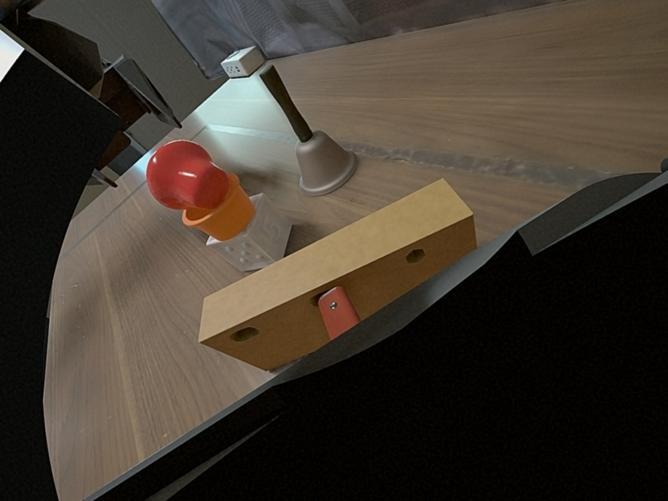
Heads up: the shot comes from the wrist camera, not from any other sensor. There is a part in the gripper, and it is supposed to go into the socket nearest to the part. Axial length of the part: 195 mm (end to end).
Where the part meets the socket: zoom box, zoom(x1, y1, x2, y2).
zoom(280, 260, 380, 360)
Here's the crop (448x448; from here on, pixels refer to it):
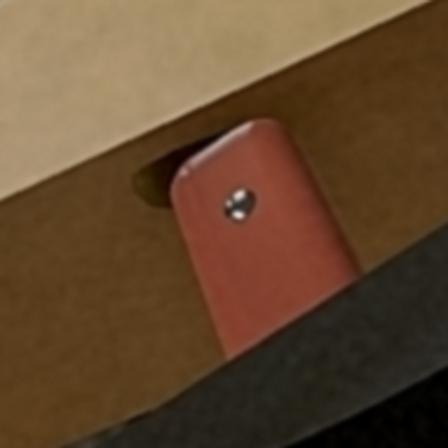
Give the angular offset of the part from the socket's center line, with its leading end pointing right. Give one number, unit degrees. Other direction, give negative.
-6
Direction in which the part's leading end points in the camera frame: [-0.28, -0.50, 0.82]
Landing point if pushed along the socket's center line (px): (224, 131)
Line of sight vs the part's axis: 43°
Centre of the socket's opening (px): (198, 170)
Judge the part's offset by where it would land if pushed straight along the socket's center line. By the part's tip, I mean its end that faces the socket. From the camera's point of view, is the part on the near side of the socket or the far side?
The near side.
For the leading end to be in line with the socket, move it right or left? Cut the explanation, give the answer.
Left
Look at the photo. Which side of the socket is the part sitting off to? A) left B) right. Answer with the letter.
B
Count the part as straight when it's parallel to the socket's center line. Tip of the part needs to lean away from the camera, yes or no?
No
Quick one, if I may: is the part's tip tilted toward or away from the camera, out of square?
Away
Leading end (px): (230, 155)
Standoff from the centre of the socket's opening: 3.7 mm
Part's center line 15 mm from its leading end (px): (265, 238)
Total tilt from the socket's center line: 15°
